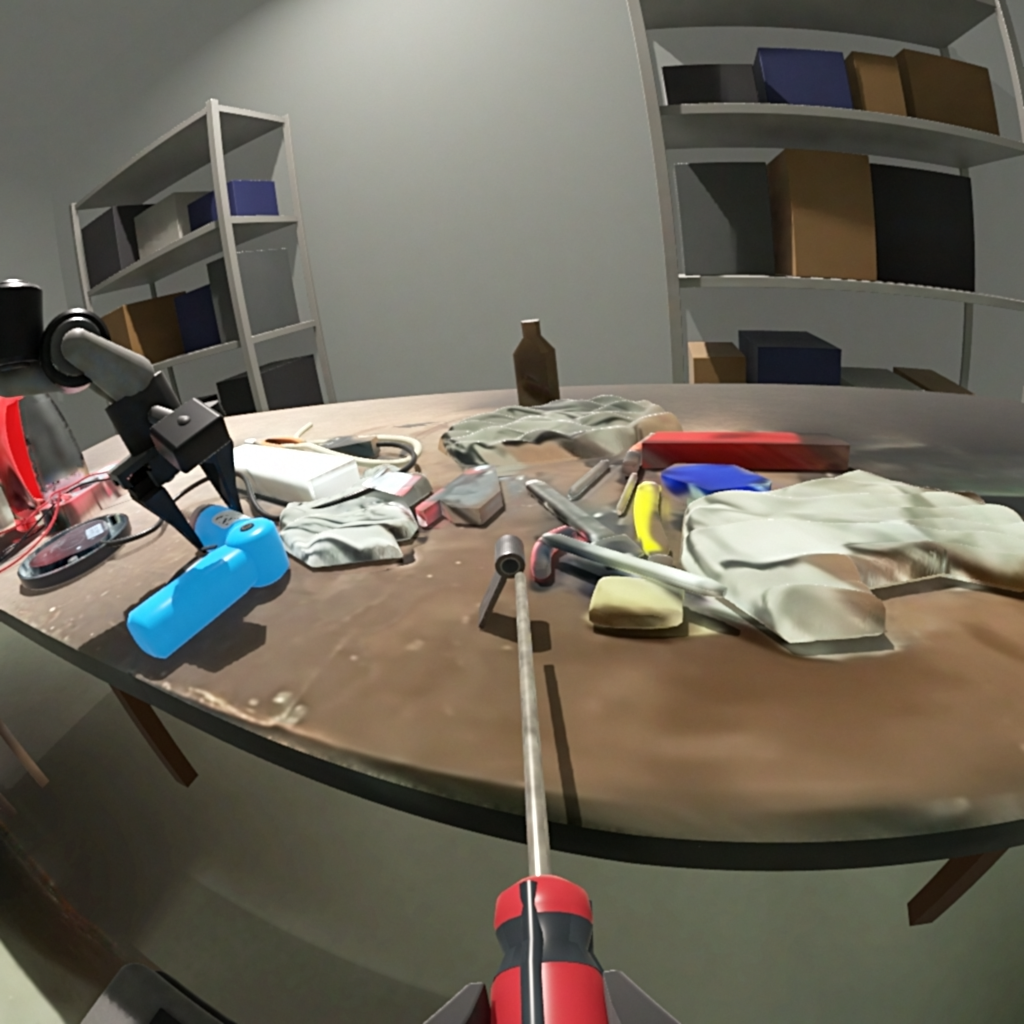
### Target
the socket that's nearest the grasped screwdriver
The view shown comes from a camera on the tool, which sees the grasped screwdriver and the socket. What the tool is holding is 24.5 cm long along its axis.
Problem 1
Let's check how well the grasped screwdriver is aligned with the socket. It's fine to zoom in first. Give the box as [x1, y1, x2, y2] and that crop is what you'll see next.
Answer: [460, 520, 560, 620]
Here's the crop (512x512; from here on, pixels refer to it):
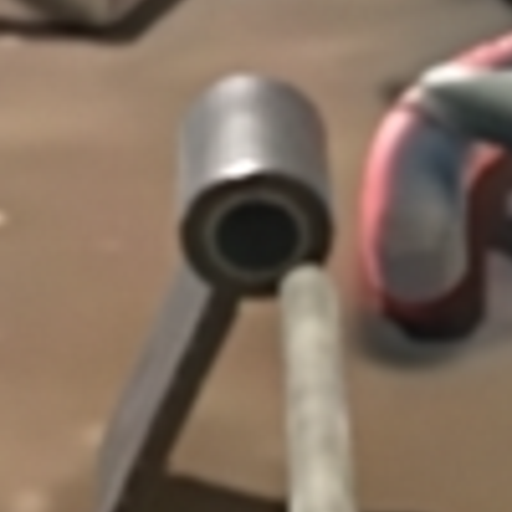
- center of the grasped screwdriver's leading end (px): x=308, y=291
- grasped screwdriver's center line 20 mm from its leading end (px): x=315, y=386
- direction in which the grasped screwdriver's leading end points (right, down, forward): [-0.01, -0.31, 0.95]
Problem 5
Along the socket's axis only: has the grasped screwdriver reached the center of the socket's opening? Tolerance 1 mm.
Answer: no
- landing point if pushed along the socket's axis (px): x=303, y=218
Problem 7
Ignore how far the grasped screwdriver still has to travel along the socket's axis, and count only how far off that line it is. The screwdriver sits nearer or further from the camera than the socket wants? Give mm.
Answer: Nearer, 1.8 mm.
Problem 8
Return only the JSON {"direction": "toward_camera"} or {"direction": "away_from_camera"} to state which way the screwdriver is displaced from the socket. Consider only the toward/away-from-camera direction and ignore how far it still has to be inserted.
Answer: {"direction": "toward_camera"}
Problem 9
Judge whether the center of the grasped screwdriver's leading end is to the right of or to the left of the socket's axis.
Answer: right
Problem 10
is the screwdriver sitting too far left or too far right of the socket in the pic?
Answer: too far right
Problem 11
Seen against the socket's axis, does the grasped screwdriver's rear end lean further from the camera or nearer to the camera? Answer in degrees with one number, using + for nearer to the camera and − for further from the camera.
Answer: 7
